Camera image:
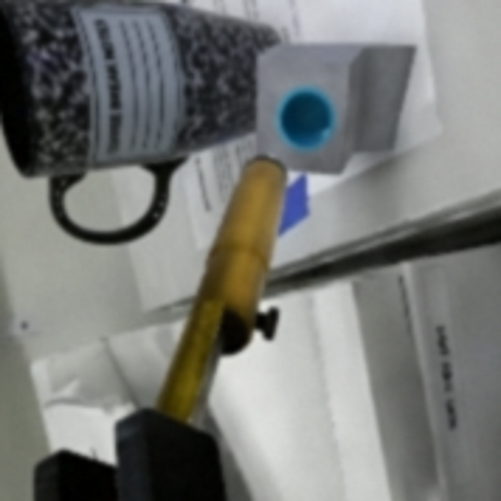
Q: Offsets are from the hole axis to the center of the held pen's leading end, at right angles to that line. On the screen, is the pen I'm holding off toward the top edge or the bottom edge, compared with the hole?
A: bottom

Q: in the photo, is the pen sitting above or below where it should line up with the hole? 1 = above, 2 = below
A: 2

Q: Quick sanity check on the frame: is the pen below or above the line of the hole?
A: Below

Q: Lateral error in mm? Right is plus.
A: -7 mm

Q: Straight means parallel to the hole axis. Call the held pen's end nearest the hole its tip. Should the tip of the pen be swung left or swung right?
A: It should be swung right.

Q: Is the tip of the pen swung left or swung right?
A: It's swung left.
